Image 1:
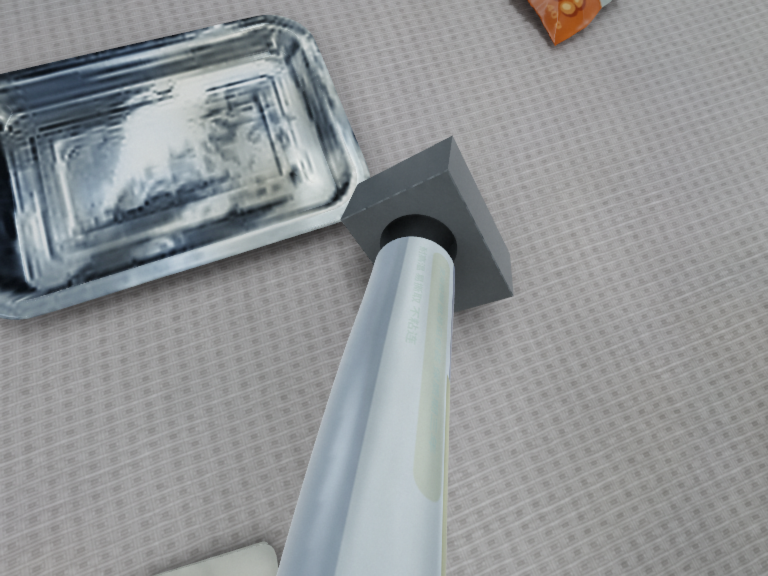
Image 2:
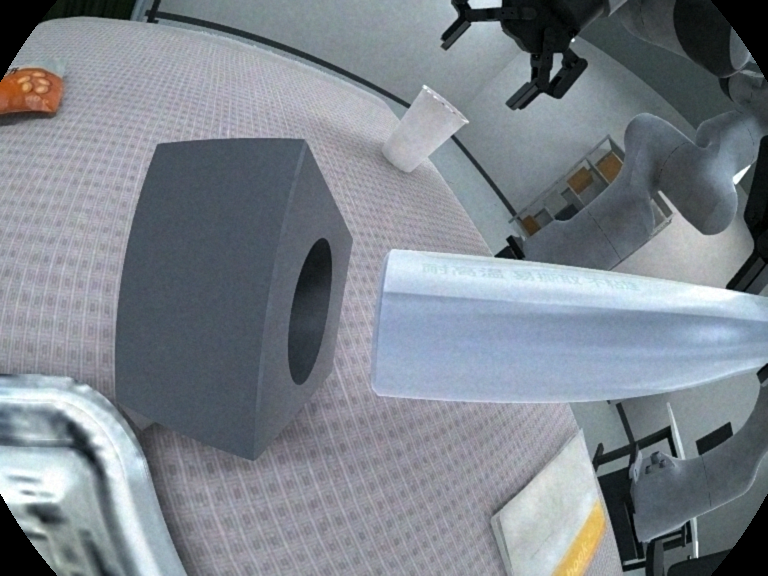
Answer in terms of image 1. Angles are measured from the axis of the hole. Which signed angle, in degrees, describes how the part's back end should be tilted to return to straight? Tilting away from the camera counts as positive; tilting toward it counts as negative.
+6°
